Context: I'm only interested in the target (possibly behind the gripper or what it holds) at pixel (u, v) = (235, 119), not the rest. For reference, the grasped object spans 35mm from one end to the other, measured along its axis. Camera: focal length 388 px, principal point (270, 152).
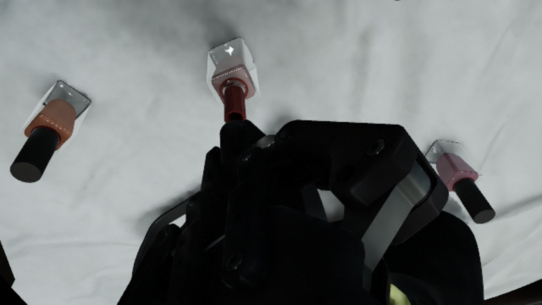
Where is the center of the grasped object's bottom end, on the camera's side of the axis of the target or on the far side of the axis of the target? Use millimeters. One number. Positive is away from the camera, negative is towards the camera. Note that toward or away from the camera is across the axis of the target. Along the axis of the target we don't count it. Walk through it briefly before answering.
Leading end at (235, 133), target at (235, 119)
Gap along the axis ≈ 17.6 mm
Pushed straight on, it lands at (234, 115)
Its miss has a component of 3.9 px towards the camera
Scale that way ≈ 1.45 px/mm
Offset = 3.9 / 1.45 = 2.7 mm
Answer: -2.7
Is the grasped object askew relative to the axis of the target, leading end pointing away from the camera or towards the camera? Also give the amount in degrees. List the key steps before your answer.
Leading end at (235, 133)
10 mm back along its center line: (236, 143)
If it were straight, that would be at (235, 145)
The difference has a component of 2.2 px towards the camera
At about 1.52 px/mm, that's 2.2 / 1.52 = 1.4 mm
Its rear end leans asin(1.4 / 10) = 8° that way, so its leading end points away from the camera
Answer: 8 degrees away
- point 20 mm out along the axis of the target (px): (236, 140)
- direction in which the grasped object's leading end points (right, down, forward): [-0.14, -0.52, 0.84]
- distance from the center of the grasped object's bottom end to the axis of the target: 2.7 mm
